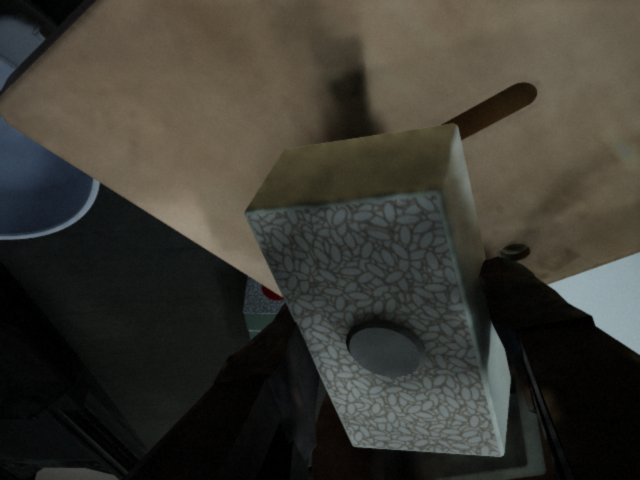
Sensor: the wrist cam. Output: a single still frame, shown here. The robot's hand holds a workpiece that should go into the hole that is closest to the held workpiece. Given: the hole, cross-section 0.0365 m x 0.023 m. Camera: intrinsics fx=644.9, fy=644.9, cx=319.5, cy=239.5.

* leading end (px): [432, 413]
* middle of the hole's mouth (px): [448, 429]
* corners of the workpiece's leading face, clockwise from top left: [372, 375], [511, 378], [505, 458], [351, 448]
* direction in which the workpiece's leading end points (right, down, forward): [0.31, 0.78, 0.55]
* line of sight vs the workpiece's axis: 39.6 degrees
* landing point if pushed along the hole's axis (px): [449, 428]
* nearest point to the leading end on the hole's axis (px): [431, 414]

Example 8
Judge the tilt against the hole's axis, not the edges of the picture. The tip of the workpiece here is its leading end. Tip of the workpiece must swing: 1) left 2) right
2

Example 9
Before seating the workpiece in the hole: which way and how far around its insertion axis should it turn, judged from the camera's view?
counterclockwise 7.8°

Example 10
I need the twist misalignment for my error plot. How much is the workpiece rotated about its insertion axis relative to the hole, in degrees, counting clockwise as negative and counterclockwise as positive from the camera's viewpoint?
-7.8°

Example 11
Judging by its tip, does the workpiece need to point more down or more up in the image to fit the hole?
up

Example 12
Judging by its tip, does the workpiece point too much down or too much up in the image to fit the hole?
down

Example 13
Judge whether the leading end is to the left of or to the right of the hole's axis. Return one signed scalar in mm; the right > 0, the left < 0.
0

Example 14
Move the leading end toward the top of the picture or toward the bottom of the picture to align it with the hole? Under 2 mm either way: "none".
none

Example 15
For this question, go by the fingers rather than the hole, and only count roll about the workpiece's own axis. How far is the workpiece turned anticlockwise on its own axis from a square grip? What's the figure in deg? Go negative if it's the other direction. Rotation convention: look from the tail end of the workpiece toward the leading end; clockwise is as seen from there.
-11.5
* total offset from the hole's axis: 0 mm
